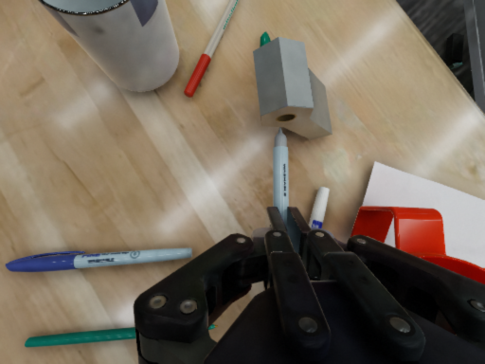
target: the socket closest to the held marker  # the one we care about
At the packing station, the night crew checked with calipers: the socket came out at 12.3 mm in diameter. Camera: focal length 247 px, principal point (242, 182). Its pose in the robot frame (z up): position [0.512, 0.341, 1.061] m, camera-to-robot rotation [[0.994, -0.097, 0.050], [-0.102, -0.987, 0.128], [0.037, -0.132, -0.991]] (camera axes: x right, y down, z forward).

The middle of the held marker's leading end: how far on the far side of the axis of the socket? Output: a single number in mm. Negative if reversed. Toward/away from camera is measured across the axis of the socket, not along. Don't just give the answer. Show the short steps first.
Leading end at (280, 127), socket at (286, 117)
Gap along the axis ≈ 4.0 mm
Pushed straight in, it lands at (279, 122)
Its miss has a component of 3.0 px away from the camera
Scale that way ≈ 0.51 px/mm
Offset = 3.0 / 0.51 = 5.9 mm
Final answer: 5.9

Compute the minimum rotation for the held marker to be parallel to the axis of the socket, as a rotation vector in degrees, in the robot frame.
[-1, 0, 7]

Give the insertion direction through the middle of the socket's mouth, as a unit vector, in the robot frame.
[0.00, 1.00, 0.00]

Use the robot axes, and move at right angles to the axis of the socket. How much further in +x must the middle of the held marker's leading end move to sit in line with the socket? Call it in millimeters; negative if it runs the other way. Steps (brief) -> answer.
Move right ≈ 4.8 mm, along [0.97, 0.00, 0.24]
Move away from the camera ≈ -6.0 mm, along [0.24, 0.00, -0.97]
x: 4.8 × 0.97 + -6.0 × 0.24 = 3.2 mm
Final answer: 3.2

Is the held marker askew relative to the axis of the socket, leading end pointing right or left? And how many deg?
Right, 7 degrees

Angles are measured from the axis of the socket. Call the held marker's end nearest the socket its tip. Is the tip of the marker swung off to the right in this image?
Yes.

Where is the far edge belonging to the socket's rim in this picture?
(286, 121)

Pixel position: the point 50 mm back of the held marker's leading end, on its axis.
(280, 198)

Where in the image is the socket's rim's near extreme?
(285, 114)

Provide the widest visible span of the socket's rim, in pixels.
18 px

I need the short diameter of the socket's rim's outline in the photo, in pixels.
6 px

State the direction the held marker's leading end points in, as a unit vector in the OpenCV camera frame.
[0.01, -0.99, 0.12]

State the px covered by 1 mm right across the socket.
1.5

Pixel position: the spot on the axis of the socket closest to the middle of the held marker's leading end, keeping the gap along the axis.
(286, 123)

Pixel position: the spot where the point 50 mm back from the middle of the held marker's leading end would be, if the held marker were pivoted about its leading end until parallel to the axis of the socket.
(289, 198)
